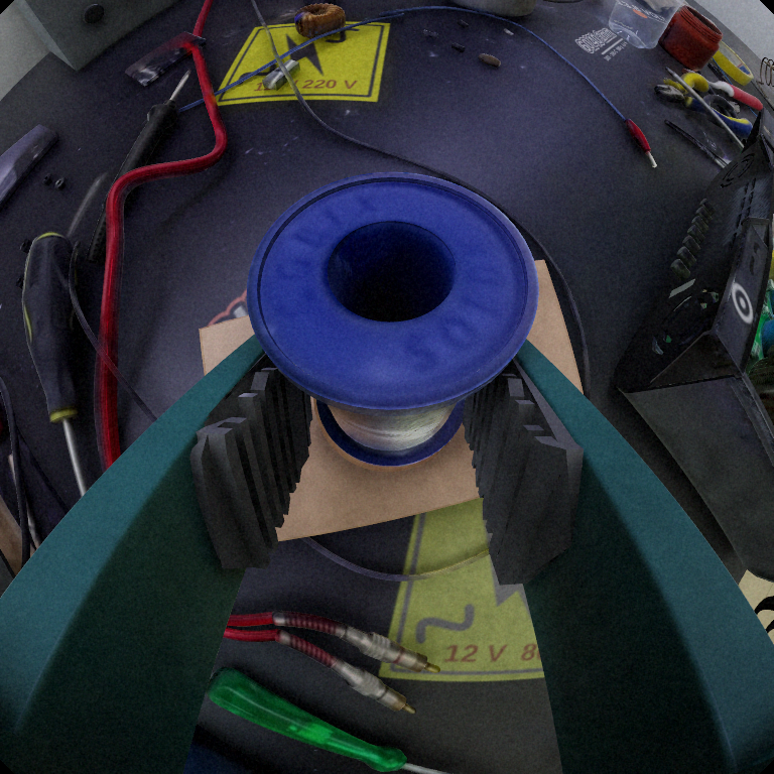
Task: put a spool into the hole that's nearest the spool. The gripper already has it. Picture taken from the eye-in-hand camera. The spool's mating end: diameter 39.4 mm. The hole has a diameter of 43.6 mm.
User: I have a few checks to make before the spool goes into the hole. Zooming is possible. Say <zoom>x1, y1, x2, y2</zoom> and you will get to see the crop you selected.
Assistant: <zoom>190, 170, 560, 540</zoom>
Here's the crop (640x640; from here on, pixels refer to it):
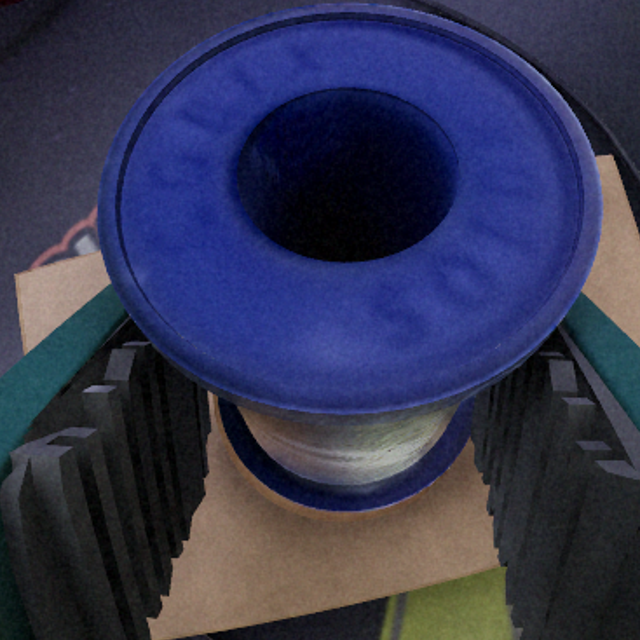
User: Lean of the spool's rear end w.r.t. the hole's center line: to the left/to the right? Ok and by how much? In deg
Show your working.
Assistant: Bottom at [348, 384]
50 mm back along its center line: [346, 177]
If it were straight, that would be at [384, 322]
The difference has a component of 34.7 px to the left
At about 13.04 px/mm, that's 34.7 / 13.04 = 2.7 mm
Its rear end leans asin(2.7 / 50) = 3° that way, so its bottom points to the right
Answer: 3° left
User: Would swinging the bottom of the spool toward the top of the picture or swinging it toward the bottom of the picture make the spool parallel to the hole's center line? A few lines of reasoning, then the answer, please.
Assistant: Bottom at [348, 384]
50 mm back along its center line: [346, 177]
If it were straight, that would be at [384, 322]
The difference has a component of 151.0 px toward the top of the picture
At about 12.39 px/mm, that's 151.0 / 12.39 = 12.2 mm
Its rear end leans asin(12.2 / 50) = 14° that way, so its bottom points toward the bottom of the picture
Answer: up
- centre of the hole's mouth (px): [345, 389]
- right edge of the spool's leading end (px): [478, 382]
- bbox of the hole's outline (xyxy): [213, 261, 475, 521]
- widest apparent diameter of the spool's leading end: 257 px
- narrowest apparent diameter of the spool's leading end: 242 px
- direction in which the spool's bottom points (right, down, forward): [0.02, 0.34, 0.94]
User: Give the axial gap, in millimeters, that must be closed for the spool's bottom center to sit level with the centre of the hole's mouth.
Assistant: Can't tell exactly from nearly end-on: about 4 to 15 mm. A look from the side would settle it.
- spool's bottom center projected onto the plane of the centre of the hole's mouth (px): [346, 389]
